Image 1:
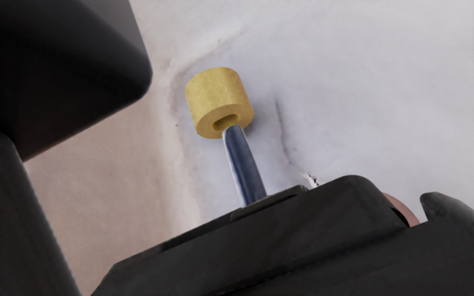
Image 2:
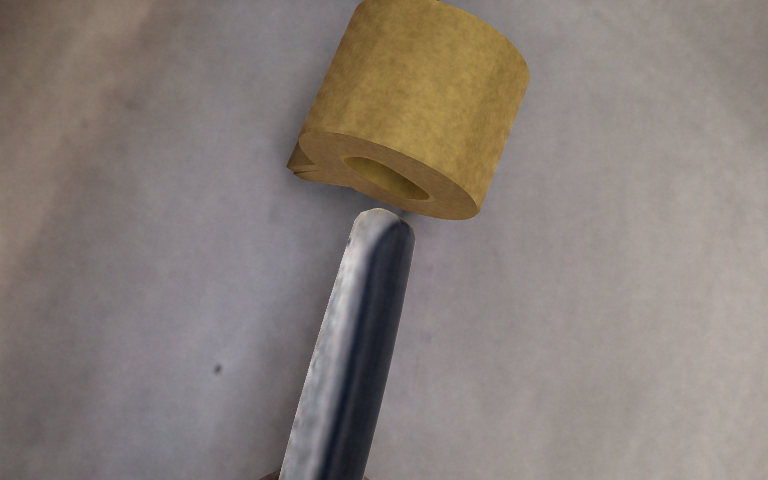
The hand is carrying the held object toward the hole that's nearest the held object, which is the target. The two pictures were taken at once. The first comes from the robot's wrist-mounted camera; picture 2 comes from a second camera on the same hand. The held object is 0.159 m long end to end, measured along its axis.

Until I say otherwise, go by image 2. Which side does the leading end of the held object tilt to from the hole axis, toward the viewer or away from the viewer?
away
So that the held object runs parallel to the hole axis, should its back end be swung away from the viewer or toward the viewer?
away
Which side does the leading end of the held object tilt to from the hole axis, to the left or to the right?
left
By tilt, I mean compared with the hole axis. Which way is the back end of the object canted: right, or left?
It's canted right.
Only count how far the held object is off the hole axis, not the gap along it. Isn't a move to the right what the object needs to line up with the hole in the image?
No
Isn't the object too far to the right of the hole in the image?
Yes
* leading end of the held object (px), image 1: (231,128)
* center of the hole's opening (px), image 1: (225,122)
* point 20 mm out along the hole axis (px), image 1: (235,150)
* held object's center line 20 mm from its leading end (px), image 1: (239,154)
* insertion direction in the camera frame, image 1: [-0.31, -0.85, 0.43]
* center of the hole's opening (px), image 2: (387,179)
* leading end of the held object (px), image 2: (389,214)
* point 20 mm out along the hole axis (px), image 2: (347,275)
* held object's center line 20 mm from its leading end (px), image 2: (363,315)
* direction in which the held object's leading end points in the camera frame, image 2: [0.24, -0.91, 0.33]
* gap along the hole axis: 6.3 mm
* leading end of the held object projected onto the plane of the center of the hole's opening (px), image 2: (402,185)
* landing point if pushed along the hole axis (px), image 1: (227,119)
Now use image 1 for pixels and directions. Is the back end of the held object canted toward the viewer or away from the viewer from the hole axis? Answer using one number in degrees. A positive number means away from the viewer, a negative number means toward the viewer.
-11
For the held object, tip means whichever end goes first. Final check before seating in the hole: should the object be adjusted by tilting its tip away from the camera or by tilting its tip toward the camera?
It should be adjusted by tilting its tip 11° toward the camera.
